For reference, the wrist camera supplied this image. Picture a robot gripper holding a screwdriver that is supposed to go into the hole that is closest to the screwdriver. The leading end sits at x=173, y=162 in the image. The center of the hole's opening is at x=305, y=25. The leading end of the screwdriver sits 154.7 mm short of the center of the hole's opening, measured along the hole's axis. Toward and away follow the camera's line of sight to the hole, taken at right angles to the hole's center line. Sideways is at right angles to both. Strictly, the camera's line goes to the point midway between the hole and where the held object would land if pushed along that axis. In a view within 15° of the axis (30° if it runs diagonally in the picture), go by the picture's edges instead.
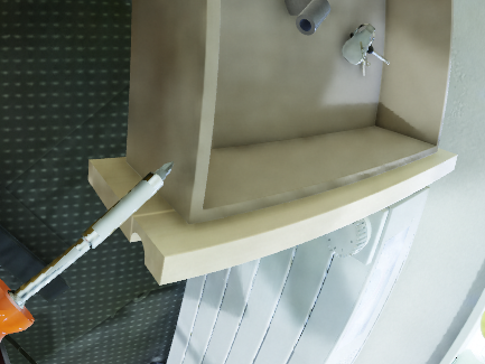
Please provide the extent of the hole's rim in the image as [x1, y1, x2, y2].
[299, 19, 311, 31]

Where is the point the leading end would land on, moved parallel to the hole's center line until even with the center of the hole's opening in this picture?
x=306, y=23

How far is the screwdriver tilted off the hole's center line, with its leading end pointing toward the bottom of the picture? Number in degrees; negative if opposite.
-1

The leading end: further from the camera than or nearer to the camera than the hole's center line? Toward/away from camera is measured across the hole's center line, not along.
nearer
